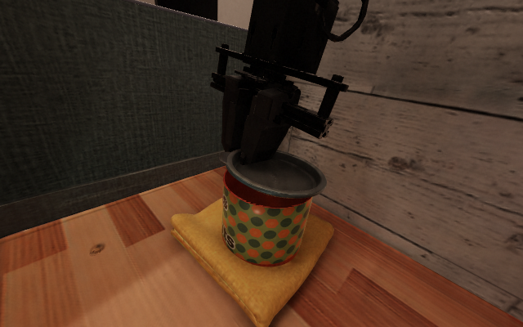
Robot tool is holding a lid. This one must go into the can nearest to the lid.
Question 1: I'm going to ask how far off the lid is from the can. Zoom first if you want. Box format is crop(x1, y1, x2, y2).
crop(200, 100, 370, 270)
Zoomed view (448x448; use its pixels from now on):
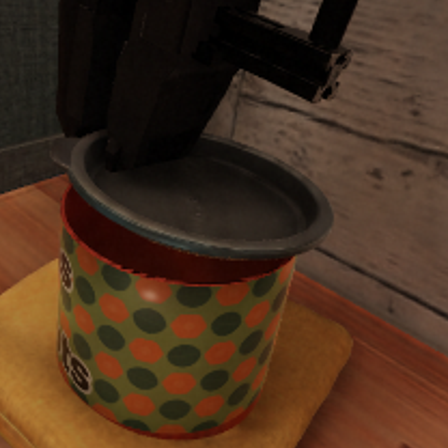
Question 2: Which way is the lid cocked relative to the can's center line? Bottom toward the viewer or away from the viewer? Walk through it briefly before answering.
If it were straight, the lid would be seen about 61° from end-on
It's seen about 64° from end-on
Its tail end leans 64 - 61 = 3° away from the viewer, so its bottom points toward the viewer
Answer: Toward
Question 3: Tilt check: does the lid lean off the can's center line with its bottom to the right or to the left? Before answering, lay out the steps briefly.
Bottom at (195, 199)
10 mm back along its center line: (204, 163)
If it were straight, that would be at (200, 163)
The difference has a component of 3.6 px to the right
At about 4.09 px/mm, that's 3.6 / 4.09 = 0.9 mm
Its tail end leans asin(0.9 / 10) = 5° that way, so its bottom points to the left
Answer: Left
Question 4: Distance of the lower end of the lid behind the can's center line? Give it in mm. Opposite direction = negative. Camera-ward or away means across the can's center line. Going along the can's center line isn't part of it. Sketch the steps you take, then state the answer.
Bottom at (195, 199), can at (181, 207)
Gap along the axis ≈ 5.7 mm
Pushed straight in, it lands at (192, 218)
Its miss has a component of 8.6 px toward the viewer
Scale that way ≈ 1.96 px/mm
Offset = 8.6 / 1.96 = 4.4 mm
Answer: -4.4
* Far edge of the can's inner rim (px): (189, 159)
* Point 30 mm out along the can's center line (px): (196, 101)
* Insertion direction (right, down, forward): [-0.10, 0.89, 0.44]
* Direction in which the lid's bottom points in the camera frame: [-0.20, 0.90, 0.40]
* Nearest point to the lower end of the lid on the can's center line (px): (184, 189)
